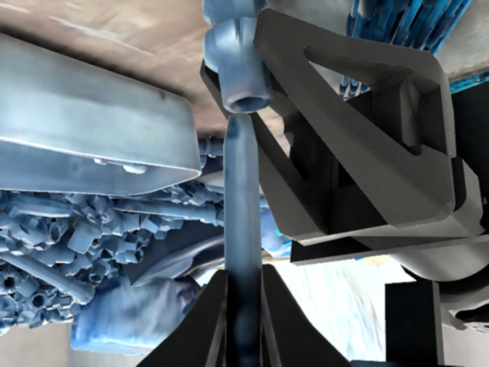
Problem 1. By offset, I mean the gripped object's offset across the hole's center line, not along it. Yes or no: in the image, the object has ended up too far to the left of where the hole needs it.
Yes
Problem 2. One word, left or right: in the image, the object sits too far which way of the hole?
left
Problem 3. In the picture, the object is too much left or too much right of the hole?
Too much left
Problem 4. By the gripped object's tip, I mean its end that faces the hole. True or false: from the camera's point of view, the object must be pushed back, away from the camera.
False
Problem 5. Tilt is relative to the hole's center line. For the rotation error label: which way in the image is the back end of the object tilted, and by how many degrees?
Left, 6°
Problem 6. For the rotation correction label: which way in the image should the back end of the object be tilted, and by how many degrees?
Right, 6°
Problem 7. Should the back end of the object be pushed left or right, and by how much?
Right, 6°
